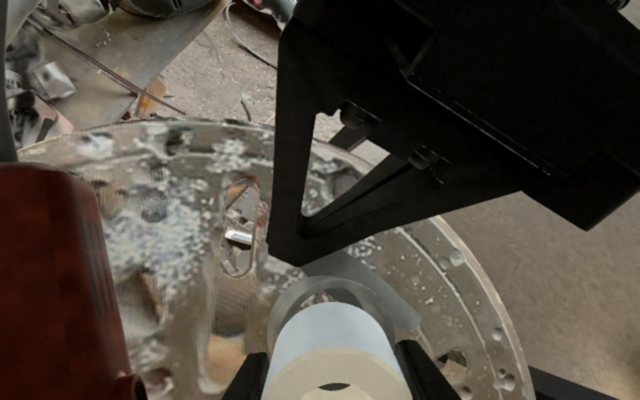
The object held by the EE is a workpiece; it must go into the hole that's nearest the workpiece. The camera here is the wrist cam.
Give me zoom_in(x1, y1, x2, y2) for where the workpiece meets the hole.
zoom_in(240, 180, 460, 400)
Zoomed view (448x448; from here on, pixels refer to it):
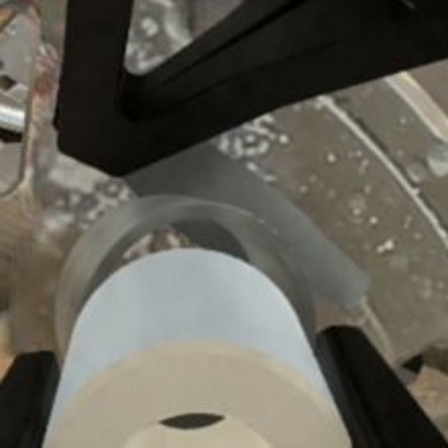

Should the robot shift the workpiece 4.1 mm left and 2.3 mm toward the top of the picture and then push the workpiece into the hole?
Not yet. That move goes the wrong way. Tilt the workpiece's tail end 15 degrees right and 11 degrees toward the top of the picture, pivoting on its leading end. Move the workpiece 4.1 mm right and 2.3 mm toward the top of the picture. Then slide it straight in.
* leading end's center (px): x=187, y=361
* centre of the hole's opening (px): x=201, y=333
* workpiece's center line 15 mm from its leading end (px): x=191, y=416
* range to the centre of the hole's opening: 12.7 cm
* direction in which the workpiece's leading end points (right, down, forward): [0.00, -0.05, 1.00]
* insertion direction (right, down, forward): [-0.26, 0.13, 0.96]
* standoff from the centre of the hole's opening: 6.0 mm
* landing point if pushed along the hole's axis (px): x=175, y=350
